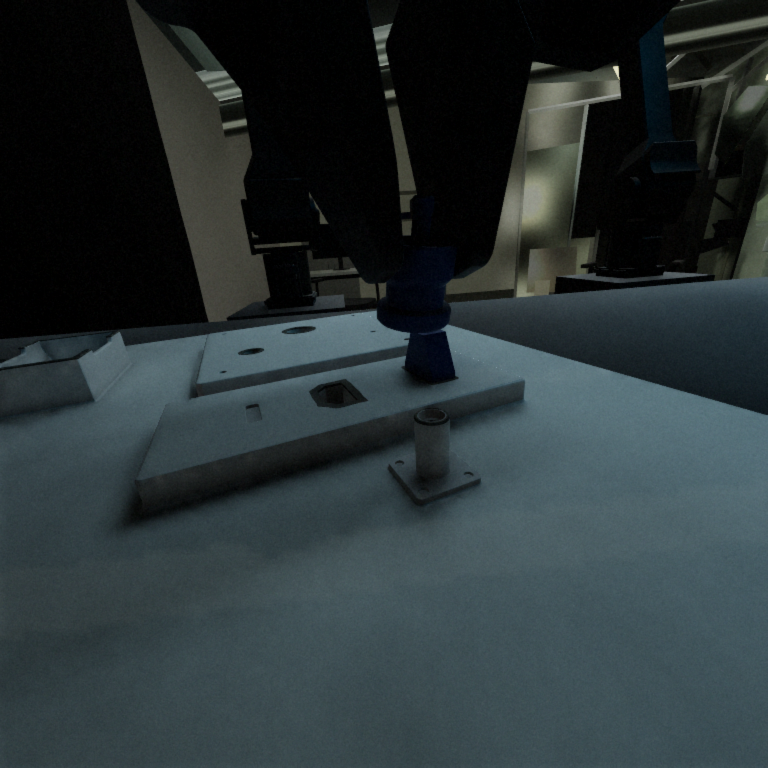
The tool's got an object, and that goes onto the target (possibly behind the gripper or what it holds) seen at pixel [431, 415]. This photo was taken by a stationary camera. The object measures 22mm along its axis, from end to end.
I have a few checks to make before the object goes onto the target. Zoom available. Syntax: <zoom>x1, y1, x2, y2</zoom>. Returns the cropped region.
<zoom>250, 190, 590, 530</zoom>
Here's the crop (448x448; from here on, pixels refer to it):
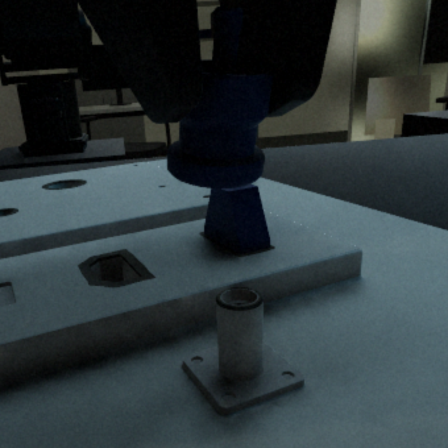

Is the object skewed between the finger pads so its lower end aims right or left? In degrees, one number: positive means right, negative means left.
0

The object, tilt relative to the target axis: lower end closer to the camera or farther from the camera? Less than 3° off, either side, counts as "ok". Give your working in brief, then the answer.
If it were straight, the object would be seen about 79° from end-on
It's seen about 70° from end-on
Its tail end leans 79 - 70 = 9° closer to the camera, so its lower end points farther from the camera
Answer: Farther

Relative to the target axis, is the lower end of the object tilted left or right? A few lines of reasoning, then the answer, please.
Lower end at (214, 171)
20 mm back along its center line: (227, 24)
If it were straight, that would be at (209, 25)
The difference has a component of 18.5 px right
At about 7.57 px/mm, that's 18.5 / 7.57 = 2.4 mm
Its tail end leans asin(2.4 / 20) = 7° that way, so its lower end points left
Answer: Left

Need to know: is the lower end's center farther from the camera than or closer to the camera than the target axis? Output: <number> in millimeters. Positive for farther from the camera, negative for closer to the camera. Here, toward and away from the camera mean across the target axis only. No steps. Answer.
-3.4

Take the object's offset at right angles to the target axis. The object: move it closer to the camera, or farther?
Farther
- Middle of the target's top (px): (239, 296)
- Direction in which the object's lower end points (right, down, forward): [-0.04, 0.85, 0.52]
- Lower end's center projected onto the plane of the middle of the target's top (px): (219, 305)
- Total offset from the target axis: 4.9 mm
